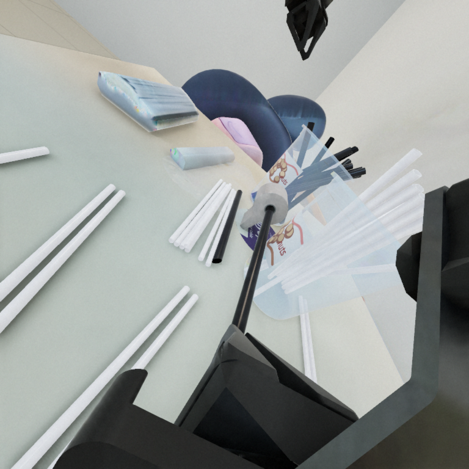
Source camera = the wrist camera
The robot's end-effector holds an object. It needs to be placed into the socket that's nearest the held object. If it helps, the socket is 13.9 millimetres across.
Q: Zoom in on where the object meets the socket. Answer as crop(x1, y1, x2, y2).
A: crop(220, 180, 320, 280)
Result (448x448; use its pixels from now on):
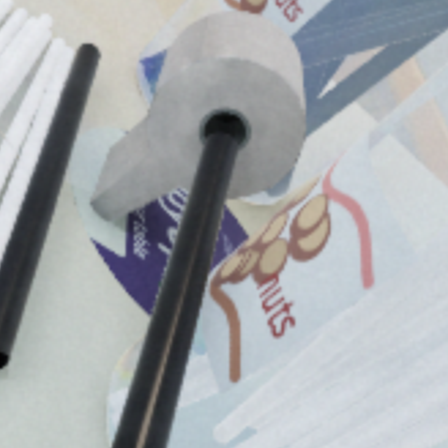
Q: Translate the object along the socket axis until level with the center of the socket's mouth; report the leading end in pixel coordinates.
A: [222, 131]
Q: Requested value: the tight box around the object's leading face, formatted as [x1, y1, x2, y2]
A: [203, 132, 238, 162]
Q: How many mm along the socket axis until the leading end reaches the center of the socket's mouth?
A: 12.6 mm
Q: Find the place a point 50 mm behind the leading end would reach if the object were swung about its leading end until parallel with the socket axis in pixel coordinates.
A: [211, 229]
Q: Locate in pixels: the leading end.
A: [220, 147]
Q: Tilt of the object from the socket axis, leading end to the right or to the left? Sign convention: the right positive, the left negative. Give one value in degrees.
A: 4
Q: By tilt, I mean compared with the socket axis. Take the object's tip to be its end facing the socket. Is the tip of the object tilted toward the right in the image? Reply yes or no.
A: yes
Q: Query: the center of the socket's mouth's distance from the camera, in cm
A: 28.3 cm
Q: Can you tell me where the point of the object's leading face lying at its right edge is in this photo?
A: [238, 150]
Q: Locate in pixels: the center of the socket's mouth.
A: [224, 131]
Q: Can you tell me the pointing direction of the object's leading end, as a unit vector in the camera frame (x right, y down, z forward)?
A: [0.28, -0.59, 0.76]
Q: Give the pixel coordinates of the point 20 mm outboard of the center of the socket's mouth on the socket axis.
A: [221, 159]
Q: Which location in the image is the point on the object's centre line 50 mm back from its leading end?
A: [195, 239]
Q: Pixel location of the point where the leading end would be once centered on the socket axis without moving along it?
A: [222, 148]
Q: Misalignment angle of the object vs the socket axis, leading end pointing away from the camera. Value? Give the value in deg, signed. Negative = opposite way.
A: -4
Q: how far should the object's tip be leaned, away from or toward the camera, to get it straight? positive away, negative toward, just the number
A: +4°
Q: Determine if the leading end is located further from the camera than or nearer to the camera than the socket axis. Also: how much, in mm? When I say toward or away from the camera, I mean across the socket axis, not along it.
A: nearer, 0.2 mm
